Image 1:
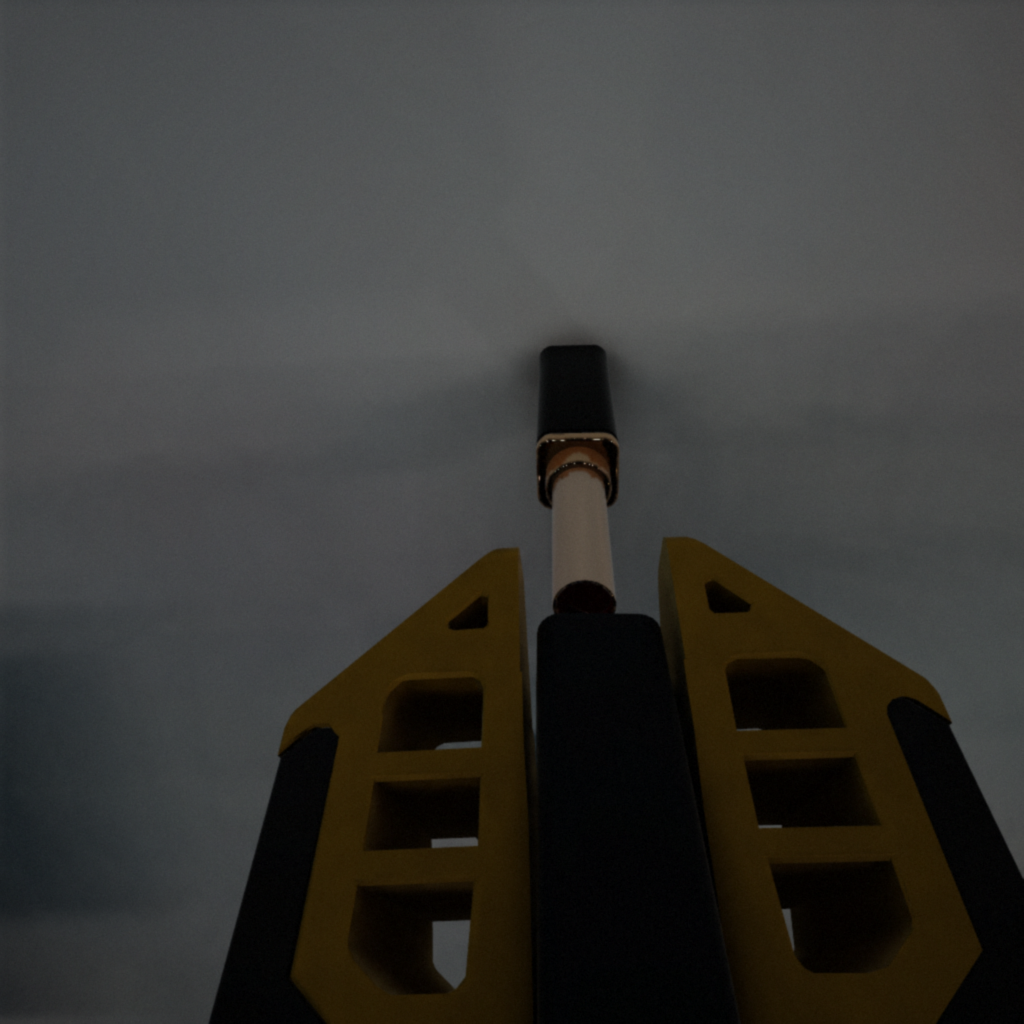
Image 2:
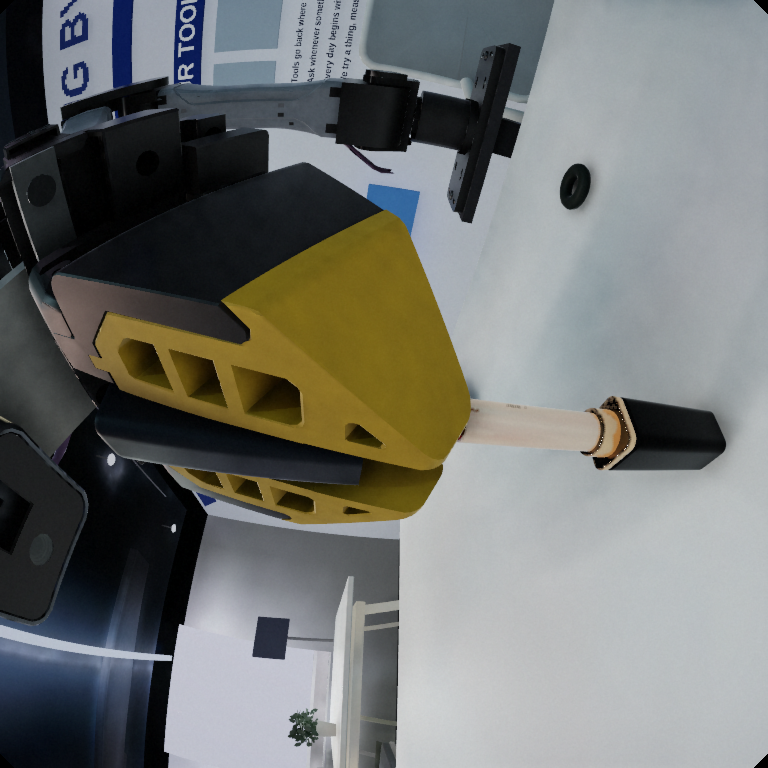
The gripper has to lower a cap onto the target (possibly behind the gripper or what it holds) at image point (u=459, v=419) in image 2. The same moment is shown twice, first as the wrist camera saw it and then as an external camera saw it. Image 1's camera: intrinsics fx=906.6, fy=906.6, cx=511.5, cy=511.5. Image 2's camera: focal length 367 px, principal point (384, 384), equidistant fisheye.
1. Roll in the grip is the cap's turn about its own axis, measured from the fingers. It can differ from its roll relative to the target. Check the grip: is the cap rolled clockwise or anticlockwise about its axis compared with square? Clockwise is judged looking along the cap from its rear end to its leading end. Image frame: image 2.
Clockwise
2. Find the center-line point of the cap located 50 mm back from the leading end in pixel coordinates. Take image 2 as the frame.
(125, 415)
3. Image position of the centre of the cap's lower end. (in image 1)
(597, 663)
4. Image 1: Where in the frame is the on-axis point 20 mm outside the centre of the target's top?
(589, 704)
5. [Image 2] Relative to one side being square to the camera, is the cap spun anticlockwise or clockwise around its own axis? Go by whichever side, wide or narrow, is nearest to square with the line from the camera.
Anticlockwise
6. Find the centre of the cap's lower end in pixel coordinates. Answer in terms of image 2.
(361, 439)
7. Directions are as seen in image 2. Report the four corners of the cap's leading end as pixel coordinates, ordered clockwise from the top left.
(365, 384), (363, 458), (357, 489), (359, 425)
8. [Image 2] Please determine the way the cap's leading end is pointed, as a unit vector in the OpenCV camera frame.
[0.99, 0.08, 0.11]
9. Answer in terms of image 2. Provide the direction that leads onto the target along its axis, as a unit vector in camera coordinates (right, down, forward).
[0.99, 0.12, 0.09]
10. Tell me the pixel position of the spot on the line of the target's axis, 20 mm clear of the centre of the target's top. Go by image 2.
(361, 409)
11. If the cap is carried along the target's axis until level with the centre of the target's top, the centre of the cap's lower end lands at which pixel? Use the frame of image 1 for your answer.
(591, 570)
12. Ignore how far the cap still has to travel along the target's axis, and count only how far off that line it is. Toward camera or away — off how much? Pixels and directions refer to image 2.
2.5 mm toward the camera.
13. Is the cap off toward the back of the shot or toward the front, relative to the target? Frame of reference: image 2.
Toward the front
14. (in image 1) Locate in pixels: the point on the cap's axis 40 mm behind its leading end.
(626, 966)
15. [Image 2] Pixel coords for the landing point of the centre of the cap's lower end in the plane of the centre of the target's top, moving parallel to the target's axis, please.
(460, 448)
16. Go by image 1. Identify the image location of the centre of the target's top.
(584, 606)
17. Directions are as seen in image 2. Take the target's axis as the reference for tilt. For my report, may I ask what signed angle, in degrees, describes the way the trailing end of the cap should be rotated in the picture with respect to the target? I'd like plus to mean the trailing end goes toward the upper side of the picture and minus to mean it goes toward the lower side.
+3°
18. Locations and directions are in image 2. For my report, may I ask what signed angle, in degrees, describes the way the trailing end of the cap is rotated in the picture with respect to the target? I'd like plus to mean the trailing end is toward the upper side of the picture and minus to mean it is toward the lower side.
-3°
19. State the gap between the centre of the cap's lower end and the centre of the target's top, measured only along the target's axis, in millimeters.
19.4 mm
